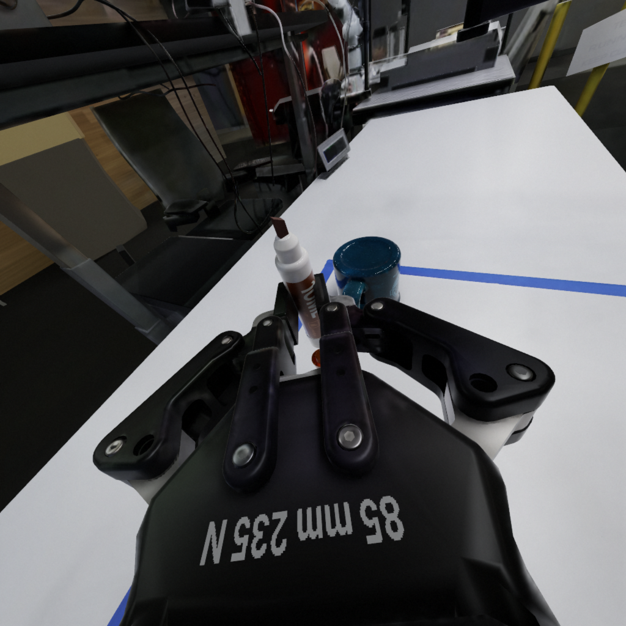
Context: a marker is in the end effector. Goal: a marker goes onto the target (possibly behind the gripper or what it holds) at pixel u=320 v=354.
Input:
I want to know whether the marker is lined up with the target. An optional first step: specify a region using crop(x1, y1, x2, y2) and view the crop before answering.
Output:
crop(270, 290, 370, 390)
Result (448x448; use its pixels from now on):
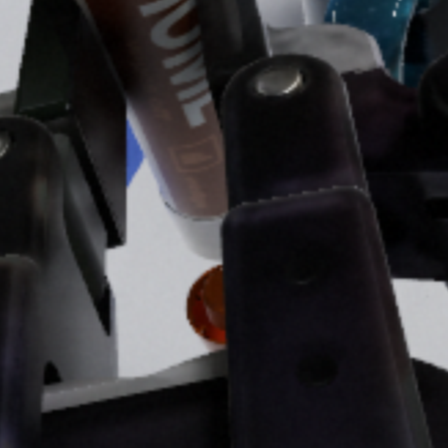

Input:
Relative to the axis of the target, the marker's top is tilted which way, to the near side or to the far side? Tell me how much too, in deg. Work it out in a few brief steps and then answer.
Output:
Bottom at (224, 217)
50 mm back along its center line: (168, 62)
If it were straight, that would be at (157, 26)
The difference has a component of 34.7 px to the near side
At about 4.65 px/mm, that's 34.7 / 4.65 = 7.5 mm
Its top leans asin(7.5 / 50) = 9° that way, so its bottom points to the far side
Final answer: near side, 9°

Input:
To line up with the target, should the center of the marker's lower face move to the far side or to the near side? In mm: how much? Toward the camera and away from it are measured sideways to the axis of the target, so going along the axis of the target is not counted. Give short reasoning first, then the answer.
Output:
Bottom at (224, 217), target at (226, 287)
Gap along the axis ≈ 18.7 mm
Pushed straight on, it lands at (243, 271)
Its miss has a component of 9.1 px to the far side
Scale that way ≈ 4.29 px/mm
Offset = 9.1 / 4.29 = 2.1 mm
Final answer: near side, 2.1 mm

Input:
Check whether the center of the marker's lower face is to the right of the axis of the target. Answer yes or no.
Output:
yes

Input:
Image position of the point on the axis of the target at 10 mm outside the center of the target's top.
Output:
(215, 259)

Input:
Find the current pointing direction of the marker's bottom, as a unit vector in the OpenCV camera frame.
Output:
[0.19, 0.54, 0.82]

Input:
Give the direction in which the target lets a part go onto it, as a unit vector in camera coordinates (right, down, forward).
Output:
[0.22, 0.65, 0.73]

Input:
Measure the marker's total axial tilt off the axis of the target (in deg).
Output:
9°
